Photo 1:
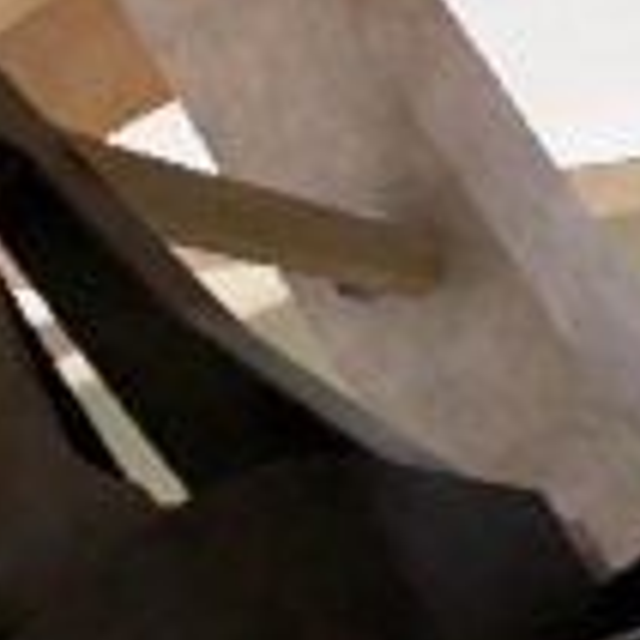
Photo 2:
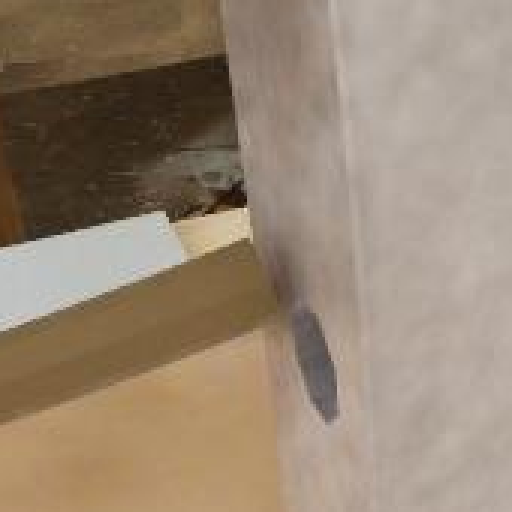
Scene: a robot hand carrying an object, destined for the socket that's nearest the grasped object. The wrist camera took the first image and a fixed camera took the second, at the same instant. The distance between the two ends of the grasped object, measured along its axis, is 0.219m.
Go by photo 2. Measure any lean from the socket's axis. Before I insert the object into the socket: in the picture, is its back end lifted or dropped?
Dropped
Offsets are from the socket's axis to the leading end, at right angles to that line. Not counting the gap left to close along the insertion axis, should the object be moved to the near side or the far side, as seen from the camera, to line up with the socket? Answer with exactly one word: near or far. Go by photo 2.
near
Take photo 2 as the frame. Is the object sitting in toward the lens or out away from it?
out
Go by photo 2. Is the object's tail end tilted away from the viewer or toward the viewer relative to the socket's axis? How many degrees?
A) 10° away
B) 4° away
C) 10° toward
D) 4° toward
A
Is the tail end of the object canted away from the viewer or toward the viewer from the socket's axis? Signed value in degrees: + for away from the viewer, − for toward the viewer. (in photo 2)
+10
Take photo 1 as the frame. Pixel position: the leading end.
(419, 265)
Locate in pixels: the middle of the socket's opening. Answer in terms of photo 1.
(361, 256)
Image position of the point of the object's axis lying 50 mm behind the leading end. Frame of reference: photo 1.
(161, 200)
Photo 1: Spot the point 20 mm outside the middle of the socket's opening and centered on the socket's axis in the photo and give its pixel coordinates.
(274, 268)
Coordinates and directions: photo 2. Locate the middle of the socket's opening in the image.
(314, 361)
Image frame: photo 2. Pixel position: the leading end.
(265, 277)
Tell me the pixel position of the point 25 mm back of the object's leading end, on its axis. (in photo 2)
(36, 366)
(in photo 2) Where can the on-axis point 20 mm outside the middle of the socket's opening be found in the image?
(112, 413)
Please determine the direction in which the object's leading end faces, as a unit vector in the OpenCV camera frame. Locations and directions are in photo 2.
[0.93, -0.37, 0.01]
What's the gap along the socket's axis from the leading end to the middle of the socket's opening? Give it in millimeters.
2 mm
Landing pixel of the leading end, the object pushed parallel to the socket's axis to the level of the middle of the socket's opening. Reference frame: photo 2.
(282, 273)
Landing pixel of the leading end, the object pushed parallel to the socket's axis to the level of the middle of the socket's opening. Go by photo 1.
(426, 264)
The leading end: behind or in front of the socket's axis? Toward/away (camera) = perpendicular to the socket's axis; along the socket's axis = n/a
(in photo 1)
in front
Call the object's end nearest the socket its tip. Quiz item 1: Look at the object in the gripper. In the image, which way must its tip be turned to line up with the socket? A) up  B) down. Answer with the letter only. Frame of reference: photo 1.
A
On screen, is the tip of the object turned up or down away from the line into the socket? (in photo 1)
down
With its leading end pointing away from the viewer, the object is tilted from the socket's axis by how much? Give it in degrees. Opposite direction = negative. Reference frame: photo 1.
-1
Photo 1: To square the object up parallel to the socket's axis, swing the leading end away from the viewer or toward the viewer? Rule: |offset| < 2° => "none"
none
